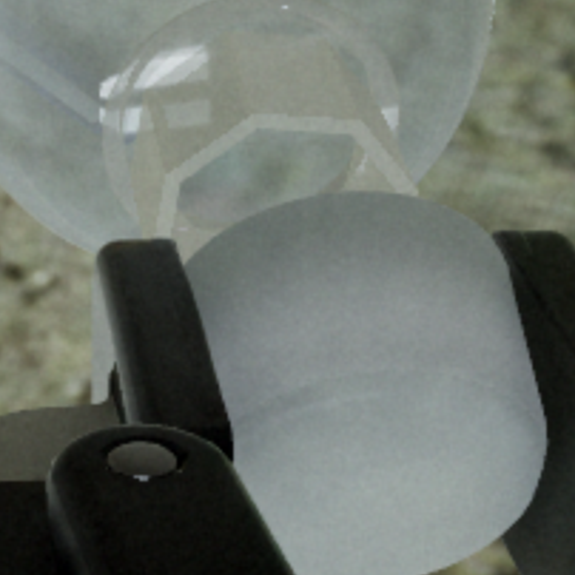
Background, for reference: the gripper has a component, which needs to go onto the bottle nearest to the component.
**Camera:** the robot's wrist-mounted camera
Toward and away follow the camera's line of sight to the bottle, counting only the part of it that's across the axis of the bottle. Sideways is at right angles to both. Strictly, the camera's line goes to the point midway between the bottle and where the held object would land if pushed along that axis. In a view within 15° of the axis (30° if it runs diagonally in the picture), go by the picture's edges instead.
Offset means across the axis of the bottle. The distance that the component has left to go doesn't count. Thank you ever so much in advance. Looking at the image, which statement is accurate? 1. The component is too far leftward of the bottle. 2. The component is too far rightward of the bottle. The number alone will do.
2
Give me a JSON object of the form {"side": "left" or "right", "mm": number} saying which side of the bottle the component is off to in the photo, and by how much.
{"side": "right", "mm": 2}
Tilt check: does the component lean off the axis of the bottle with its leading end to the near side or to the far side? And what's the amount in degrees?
Near side, 14 deg
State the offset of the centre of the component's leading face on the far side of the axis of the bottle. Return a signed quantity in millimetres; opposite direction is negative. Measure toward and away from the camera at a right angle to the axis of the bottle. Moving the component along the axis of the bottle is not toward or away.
3
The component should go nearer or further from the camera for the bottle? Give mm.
Nearer, 3 mm.
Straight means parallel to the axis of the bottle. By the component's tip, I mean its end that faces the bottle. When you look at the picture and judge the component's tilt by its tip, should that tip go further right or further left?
The tip should go further left.
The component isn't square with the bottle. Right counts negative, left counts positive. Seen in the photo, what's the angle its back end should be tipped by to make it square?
-5°
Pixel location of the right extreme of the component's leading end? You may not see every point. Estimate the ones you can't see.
(508, 270)
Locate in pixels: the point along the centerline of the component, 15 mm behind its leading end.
(359, 454)
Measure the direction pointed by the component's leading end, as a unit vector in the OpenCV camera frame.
[0.00, -0.77, 0.64]
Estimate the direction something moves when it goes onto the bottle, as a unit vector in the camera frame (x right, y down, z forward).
[0.00, -0.58, 0.82]
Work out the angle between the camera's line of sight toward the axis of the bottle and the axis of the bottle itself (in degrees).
33 deg
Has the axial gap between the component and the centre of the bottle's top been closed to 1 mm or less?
No
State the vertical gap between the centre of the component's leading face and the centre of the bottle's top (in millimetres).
10 mm
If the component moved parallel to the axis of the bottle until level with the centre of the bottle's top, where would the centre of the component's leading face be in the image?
(311, 250)
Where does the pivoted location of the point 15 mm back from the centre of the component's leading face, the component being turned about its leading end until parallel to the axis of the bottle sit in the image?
(366, 419)
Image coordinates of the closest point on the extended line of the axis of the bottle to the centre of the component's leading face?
(301, 292)
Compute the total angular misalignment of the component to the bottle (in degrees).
15 deg
